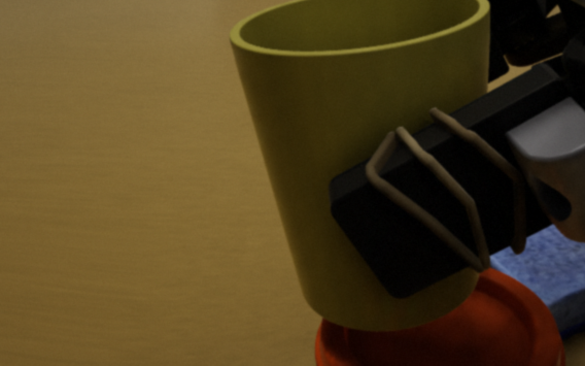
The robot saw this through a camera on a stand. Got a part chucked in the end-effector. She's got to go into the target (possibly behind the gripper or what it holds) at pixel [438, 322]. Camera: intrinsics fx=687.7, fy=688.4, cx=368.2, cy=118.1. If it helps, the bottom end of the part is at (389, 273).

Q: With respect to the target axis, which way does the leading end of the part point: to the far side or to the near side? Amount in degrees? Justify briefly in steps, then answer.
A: If it were straight, the part would be seen about 55° from end-on
It's seen about 55° from end-on
Its back end leans 55 - 55 = 0°
Final answer: 0°
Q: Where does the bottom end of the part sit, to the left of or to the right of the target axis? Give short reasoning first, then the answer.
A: Leading end at (389, 273), target at (438, 322)
Gap along the axis ≈ 11.9 mm
Pushed straight in, it lands at (390, 321)
Its miss has a component of 48.2 px left
Scale that way ≈ 4.79 px/mm
Offset = 48.2 / 4.79 = 10.1 mm
Final answer: Left
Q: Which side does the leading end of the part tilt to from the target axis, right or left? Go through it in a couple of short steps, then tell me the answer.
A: Leading end at (389, 273)
50 mm back along its center line: (360, 35)
If it were straight, that would be at (387, 34)
The difference has a component of 26.5 px left
At about 5.69 px/mm, that's 26.5 / 5.69 = 4.7 mm
Its back end leans asin(4.7 / 50) = 5° that way, so its leading end points right
Final answer: Right
